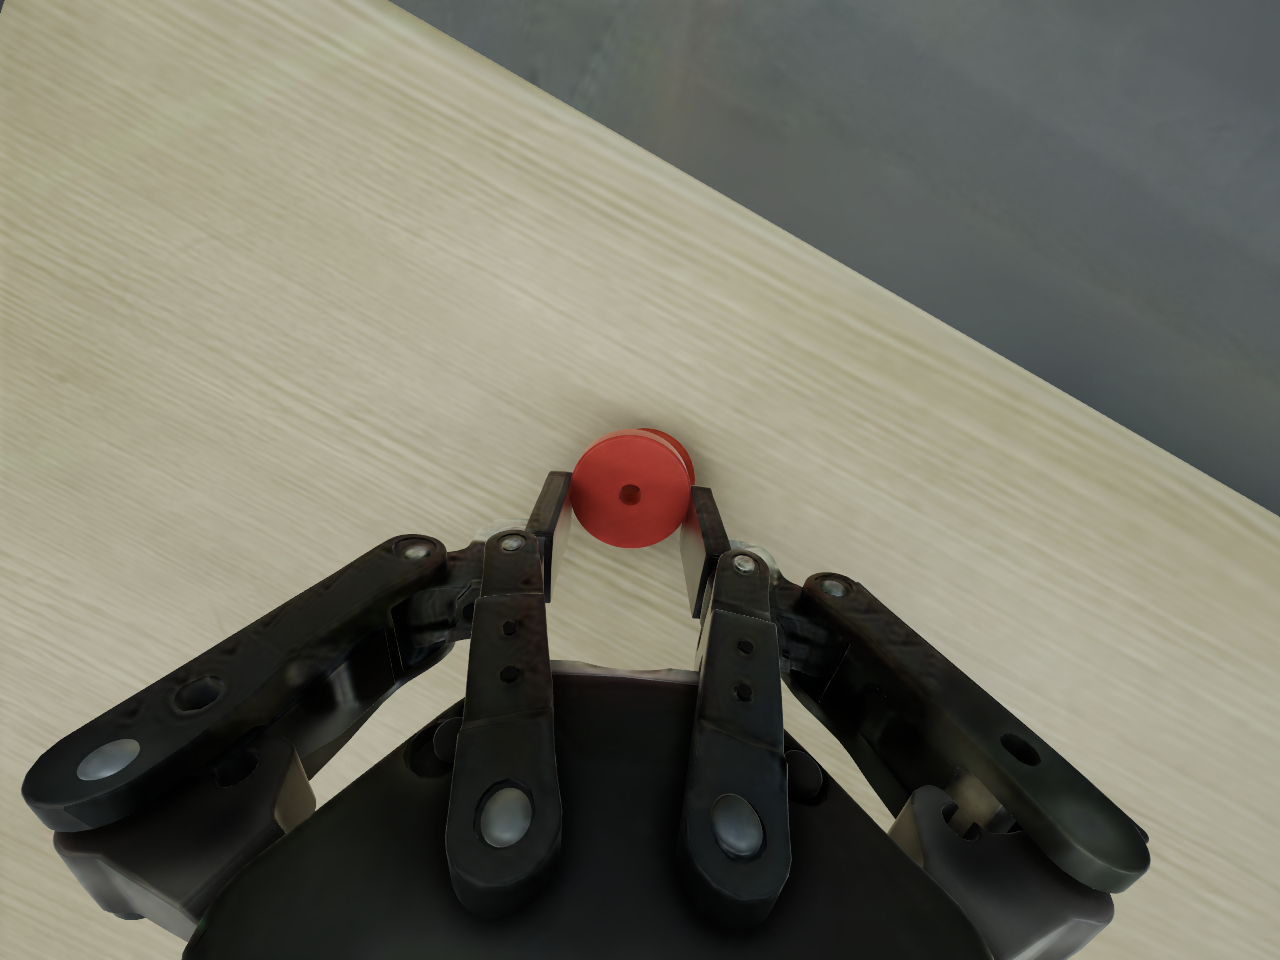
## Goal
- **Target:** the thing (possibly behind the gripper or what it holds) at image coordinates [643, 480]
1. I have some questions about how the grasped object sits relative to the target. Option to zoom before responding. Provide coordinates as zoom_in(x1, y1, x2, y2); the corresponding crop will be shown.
zoom_in(520, 390, 730, 600)
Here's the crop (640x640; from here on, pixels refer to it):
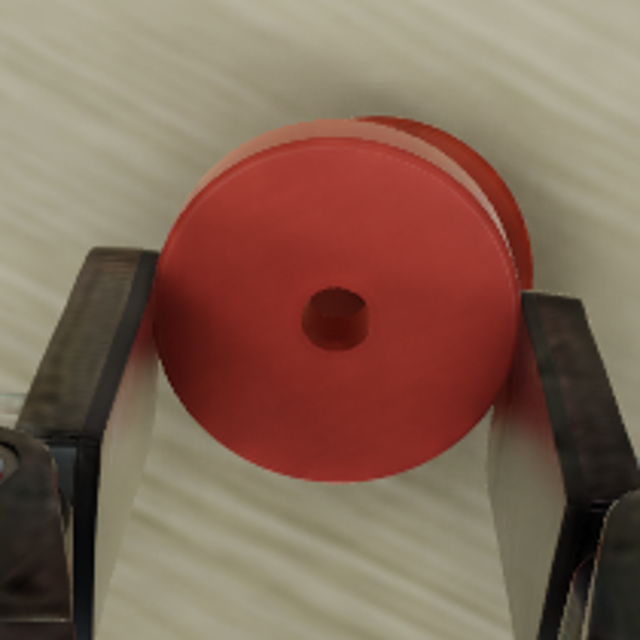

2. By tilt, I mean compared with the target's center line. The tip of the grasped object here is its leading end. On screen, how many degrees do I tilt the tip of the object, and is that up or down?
12°, down

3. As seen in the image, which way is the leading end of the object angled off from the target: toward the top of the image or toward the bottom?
top

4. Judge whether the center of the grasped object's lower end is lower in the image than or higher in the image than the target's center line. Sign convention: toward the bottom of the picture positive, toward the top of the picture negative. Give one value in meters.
0.000

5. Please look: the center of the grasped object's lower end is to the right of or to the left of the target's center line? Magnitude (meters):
left, 0.004 m
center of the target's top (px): (376, 274)
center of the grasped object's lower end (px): (338, 287)
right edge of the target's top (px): (535, 275)
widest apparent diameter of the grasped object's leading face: 350 px
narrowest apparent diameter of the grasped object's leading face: 326 px
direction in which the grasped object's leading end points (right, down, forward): [0.00, -0.31, 0.95]
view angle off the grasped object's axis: 19°

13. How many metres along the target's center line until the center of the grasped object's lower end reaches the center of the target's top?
Unclear when looking along the axis: probably 0.001 to 0.018 m. A side view would help.
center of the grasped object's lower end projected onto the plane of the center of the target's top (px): (345, 270)
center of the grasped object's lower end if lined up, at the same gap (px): (371, 292)
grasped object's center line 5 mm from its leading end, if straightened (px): (335, 294)
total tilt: 12°
